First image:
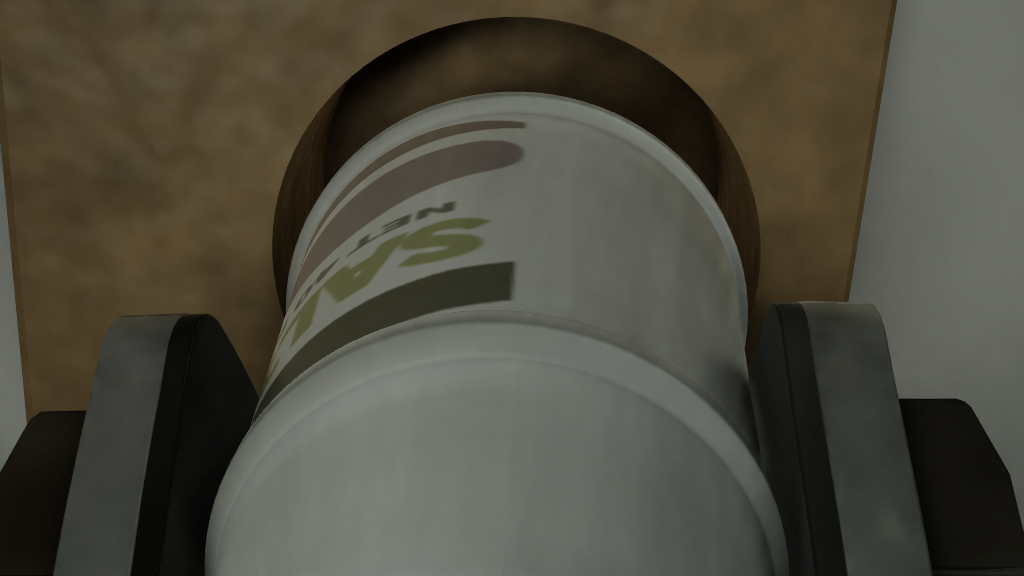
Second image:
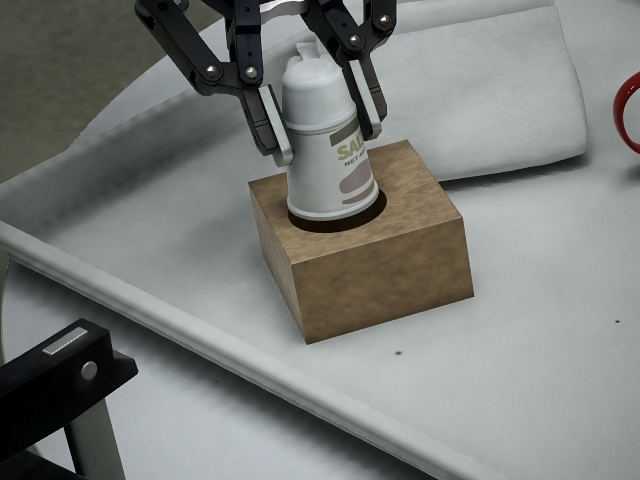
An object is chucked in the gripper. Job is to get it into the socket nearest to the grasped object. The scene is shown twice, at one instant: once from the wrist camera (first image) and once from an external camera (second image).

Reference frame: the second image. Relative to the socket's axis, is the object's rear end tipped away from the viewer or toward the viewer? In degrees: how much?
0°
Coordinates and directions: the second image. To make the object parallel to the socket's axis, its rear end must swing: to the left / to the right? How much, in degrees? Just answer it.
0°
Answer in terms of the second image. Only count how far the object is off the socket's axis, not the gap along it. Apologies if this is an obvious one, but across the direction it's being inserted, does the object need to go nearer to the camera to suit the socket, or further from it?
nearer
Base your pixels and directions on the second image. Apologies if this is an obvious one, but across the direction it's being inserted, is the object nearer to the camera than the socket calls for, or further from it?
further
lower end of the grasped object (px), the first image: x=516, y=315
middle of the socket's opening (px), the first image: x=515, y=264
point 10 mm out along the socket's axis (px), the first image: x=512, y=299
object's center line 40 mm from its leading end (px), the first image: x=499, y=526
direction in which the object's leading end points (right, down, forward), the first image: [0.03, -0.35, 0.94]
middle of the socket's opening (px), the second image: x=337, y=207
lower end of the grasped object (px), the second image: x=333, y=198
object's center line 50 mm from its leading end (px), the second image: x=317, y=108
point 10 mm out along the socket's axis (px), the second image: x=334, y=189
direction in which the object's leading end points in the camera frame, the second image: [0.16, 0.86, 0.49]
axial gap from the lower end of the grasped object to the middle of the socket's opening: 3 mm
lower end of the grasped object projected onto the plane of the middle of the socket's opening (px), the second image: x=334, y=203
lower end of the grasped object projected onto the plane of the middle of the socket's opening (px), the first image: x=516, y=304
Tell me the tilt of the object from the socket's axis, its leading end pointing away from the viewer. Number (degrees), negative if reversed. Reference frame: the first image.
0
